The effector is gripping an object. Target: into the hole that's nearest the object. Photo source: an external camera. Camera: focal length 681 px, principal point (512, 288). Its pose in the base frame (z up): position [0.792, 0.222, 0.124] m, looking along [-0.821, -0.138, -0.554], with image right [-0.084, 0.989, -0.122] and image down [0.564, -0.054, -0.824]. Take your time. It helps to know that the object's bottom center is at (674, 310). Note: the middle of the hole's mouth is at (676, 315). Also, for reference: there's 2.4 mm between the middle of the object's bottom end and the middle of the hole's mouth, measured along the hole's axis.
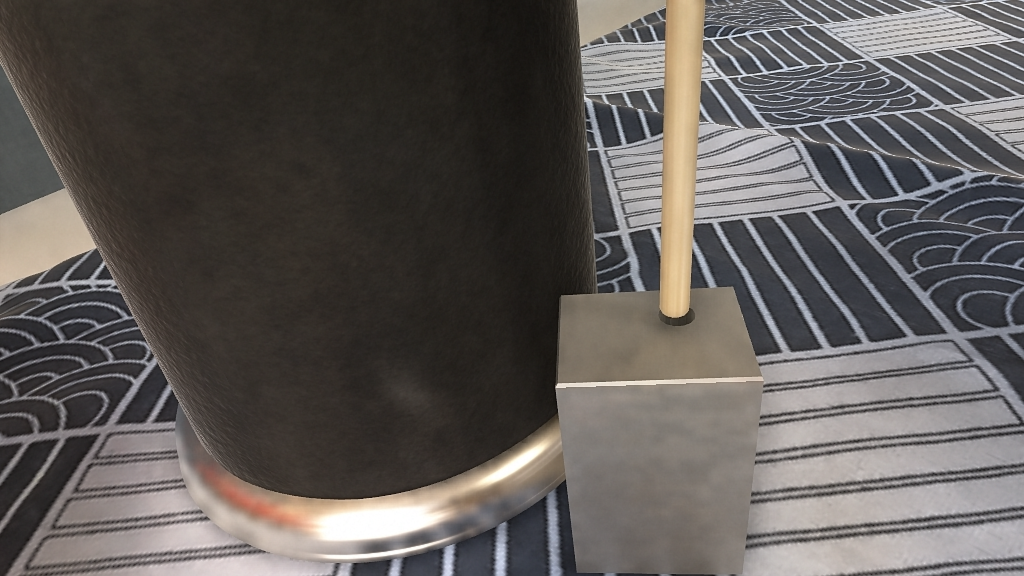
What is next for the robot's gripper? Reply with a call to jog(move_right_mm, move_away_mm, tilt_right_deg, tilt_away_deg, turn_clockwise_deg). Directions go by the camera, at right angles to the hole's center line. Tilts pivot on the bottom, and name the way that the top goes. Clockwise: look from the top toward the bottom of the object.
jog(0.4, 2.0, -1, 2, 0)
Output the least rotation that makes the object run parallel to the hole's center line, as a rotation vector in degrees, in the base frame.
[1, -2, 0]
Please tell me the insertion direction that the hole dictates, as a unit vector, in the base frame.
[0.00, 0.00, -1.00]
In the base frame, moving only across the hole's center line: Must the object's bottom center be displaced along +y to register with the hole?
yes
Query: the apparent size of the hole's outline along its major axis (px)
37
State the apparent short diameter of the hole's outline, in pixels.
21
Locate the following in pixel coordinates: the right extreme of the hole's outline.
(695, 315)
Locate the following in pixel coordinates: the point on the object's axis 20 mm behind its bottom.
(678, 207)
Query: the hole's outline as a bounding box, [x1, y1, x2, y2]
[658, 304, 695, 326]
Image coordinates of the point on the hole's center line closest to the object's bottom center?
(676, 303)
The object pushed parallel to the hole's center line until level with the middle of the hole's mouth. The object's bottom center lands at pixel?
(674, 321)
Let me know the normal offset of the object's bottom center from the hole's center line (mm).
2.0
